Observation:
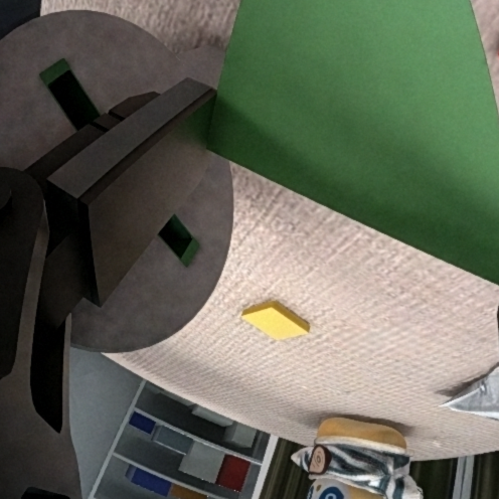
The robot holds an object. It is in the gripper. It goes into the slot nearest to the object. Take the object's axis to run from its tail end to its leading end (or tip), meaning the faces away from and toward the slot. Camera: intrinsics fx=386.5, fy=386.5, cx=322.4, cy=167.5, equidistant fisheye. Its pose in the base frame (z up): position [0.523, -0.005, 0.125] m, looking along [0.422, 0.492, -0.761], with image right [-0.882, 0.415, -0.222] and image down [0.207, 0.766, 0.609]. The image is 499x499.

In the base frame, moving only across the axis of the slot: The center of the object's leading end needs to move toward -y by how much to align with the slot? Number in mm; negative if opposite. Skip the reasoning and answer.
-1

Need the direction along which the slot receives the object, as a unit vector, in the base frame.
[1.00, 0.00, 0.00]

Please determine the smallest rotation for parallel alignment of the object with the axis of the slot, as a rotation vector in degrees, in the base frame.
[0, -1, 1]

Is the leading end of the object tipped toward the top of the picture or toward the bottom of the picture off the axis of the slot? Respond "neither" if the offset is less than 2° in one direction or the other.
neither

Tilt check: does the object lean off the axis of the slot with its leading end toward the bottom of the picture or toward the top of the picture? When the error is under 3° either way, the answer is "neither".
neither

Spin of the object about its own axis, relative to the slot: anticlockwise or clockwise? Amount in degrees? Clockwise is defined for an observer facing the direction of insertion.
2° clockwise

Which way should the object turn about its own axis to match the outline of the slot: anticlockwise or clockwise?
anticlockwise

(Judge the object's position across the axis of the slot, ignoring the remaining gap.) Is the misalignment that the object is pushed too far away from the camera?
No

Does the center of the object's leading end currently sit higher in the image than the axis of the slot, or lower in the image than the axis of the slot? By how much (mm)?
0 mm

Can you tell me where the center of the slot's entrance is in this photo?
[123, 170]

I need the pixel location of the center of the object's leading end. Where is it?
[211, 139]

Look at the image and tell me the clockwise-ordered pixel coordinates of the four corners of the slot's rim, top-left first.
[47, 85], [69, 69], [192, 238], [180, 259]

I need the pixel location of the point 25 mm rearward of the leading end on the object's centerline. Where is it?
[326, 105]

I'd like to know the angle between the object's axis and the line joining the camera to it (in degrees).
50

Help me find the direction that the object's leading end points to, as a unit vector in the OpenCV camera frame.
[-0.89, 0.18, 0.42]

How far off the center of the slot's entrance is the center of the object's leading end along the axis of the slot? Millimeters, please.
34 mm

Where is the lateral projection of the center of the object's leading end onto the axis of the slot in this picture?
[219, 135]

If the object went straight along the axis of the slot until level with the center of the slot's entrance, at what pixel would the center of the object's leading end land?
[115, 174]

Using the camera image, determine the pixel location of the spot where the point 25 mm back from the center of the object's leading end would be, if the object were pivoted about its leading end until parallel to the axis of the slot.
[325, 102]

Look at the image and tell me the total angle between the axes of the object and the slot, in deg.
1
